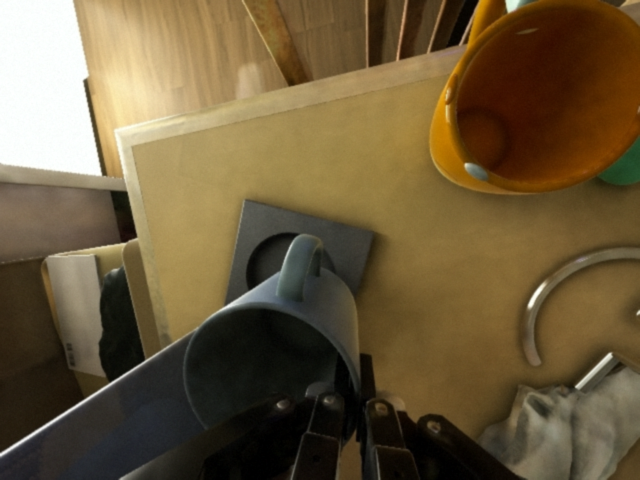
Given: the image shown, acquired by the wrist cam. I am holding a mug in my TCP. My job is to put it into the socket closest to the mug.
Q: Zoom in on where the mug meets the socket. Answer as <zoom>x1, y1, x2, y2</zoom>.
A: <zoom>160, 170, 450, 460</zoom>
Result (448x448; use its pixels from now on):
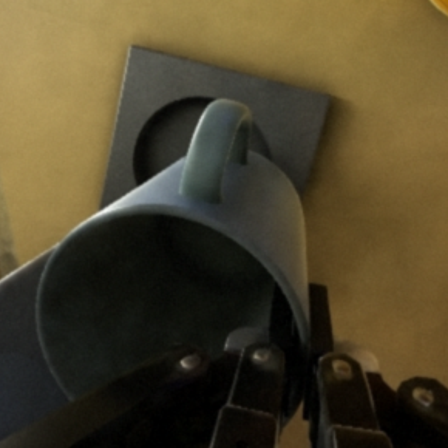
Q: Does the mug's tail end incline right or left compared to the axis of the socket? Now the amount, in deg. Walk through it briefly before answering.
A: Leading end at (228, 217)
50 mm back along its center line: (201, 271)
If it were straight, that would be at (200, 266)
The difference has a component of 0.0 px right
At about 2.42 px/mm, that's 0.0 / 2.42 = 0.0 mm
Its tail end leans asin(0.0 / 50) = 0° that way
Answer: 0°
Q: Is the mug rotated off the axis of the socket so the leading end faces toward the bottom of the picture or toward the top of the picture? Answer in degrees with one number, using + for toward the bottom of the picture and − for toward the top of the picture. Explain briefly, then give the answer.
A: Leading end at (228, 217)
50 mm back along its center line: (201, 271)
If it were straight, that would be at (200, 266)
The difference has a component of 5.7 px toward the bottom of the picture
At about 2.36 px/mm, that's 5.7 / 2.36 = 2.4 mm
Its tail end leans asin(2.4 / 50) = 3° that way, so its leading end points toward the top of the picture
Answer: -3
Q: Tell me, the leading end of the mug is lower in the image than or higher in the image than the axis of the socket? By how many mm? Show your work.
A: Leading end at (228, 217), socket at (200, 168)
Gap along the axis ≈ 26.1 mm
Pushed straight in, it lands at (238, 200)
Its miss has a component of 30.0 px toward the bottom of the picture
Scale that way ≈ 1.65 px/mm
Offset = 30.0 / 1.65 = 18.2 mm
Answer: lower, 18.2 mm
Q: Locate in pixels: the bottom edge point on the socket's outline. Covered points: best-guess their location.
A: (201, 237)
